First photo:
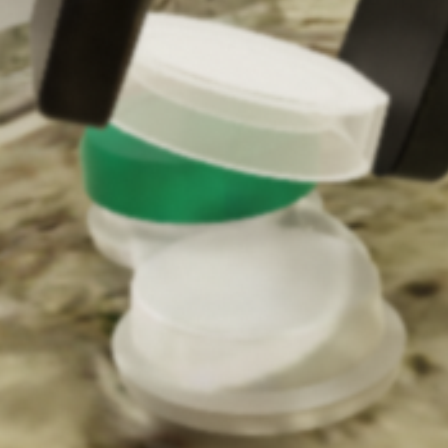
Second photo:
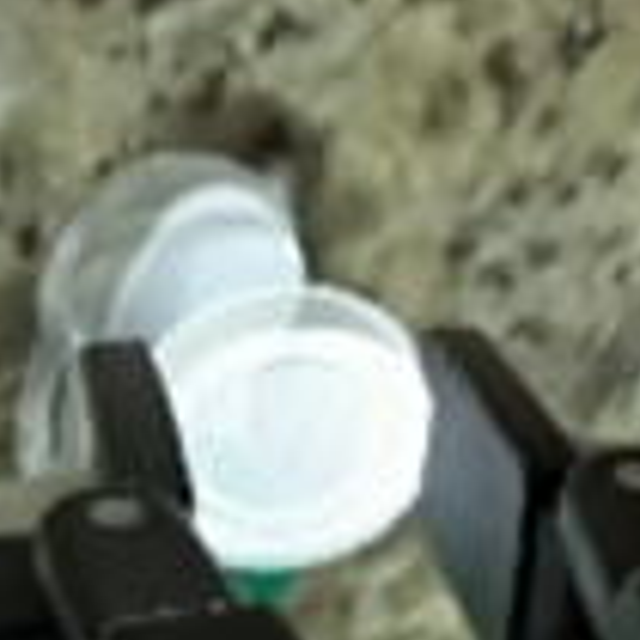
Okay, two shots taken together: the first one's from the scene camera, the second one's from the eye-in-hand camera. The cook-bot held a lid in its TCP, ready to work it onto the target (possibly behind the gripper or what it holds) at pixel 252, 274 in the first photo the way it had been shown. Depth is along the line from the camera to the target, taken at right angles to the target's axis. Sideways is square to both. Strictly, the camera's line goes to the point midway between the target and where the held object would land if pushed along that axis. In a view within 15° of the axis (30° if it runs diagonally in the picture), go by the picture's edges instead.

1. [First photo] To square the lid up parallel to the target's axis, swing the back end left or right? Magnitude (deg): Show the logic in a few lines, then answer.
Leading end at (224,123)
10 mm back along its center line: (249,31)
If it were straight, that would be at (219,31)
The difference has a component of 30.2 px right
At about 9.81 px/mm, that's 30.2 / 9.81 = 3.1 mm
Its back end leans asin(3.1 / 10) = 18° that way, so its leading end points left
So: Left, 18°
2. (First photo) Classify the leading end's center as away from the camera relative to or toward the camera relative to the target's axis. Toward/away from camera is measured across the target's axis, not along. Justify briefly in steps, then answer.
The first photo: leading end at (224,123), target at (252,274)
The second photo: leading end at (277,413), target at (199,311)
Let g be the gap along the axis, d the offset away from the first photo's camera, and s the offset to the right in the first photo
s ≈ -2.3 mm
In the first photo it looks 16.2 mm out along the axis: 0.88 g + 0.47 d = 16.2
In the second photo it looks -1.2 mm across the axis (right is positive): -0.77 d - 0.63 s = -1.2
Solving: g = 16.6 mm, d = 3.4 mm
So: Away
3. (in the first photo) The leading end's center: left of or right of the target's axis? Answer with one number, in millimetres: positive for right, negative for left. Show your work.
Leading end at (224,123), target at (252,274)
Gap along the axis ≈ 16.5 mm
Pushed straight on, it lands at (231,261)
Its miss has a component of 20.8 px left
Scale that way ≈ 9.09 px/mm
Offset = 20.8 / 9.09 = 2.3 mm
So: -2.3
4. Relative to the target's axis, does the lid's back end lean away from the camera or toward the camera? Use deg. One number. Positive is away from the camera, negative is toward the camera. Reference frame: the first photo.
6
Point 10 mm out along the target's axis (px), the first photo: (249,191)
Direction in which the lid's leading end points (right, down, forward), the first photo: [-0.23, 0.91, 0.35]
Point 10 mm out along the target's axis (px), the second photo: (239,355)
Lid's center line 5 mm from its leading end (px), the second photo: (284,441)
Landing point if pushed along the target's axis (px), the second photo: (209,337)
